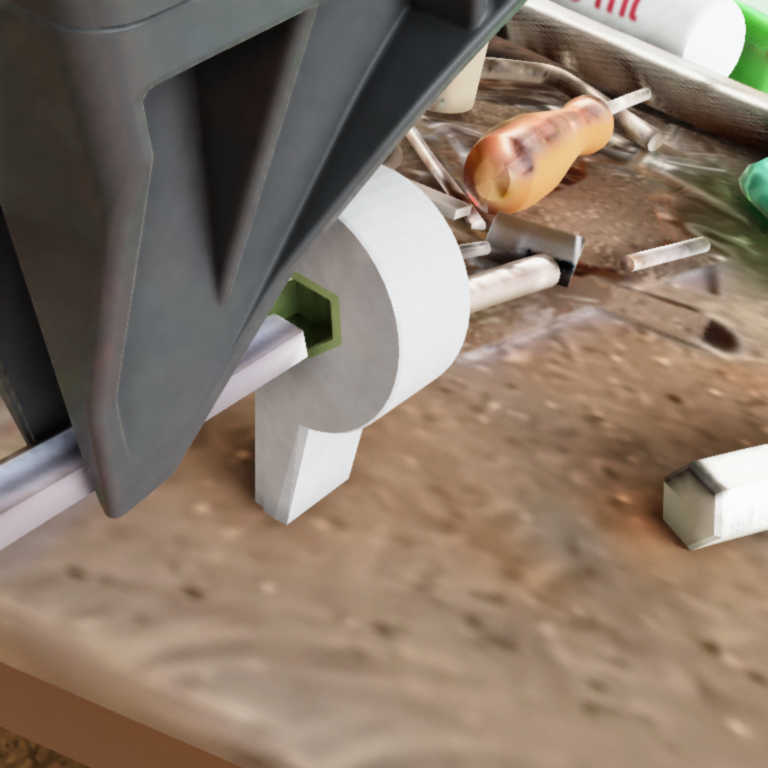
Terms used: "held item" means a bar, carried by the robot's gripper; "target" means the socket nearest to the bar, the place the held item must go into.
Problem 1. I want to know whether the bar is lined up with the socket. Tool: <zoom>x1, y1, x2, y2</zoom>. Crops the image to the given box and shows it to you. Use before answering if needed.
<zoom>220, 270, 380, 430</zoom>
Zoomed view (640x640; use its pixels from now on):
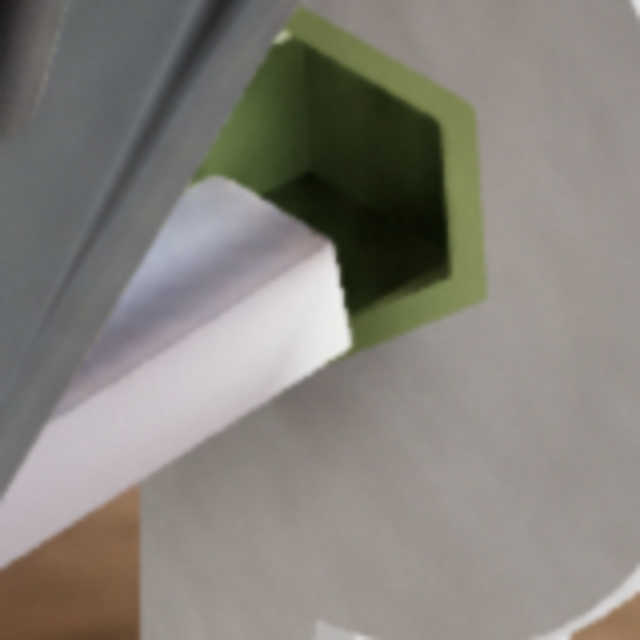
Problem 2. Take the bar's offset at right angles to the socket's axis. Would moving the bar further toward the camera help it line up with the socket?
Yes
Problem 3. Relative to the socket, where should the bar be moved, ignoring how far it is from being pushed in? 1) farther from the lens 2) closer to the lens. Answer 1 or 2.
2
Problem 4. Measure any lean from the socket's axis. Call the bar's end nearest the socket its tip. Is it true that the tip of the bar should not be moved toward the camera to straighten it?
Yes
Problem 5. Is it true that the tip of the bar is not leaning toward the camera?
No
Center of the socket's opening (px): [300, 186]
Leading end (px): [250, 269]
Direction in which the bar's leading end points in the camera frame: [0.60, -0.44, 0.67]
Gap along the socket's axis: 3 mm
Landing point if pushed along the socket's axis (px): [291, 248]
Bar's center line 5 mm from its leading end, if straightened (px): [173, 310]
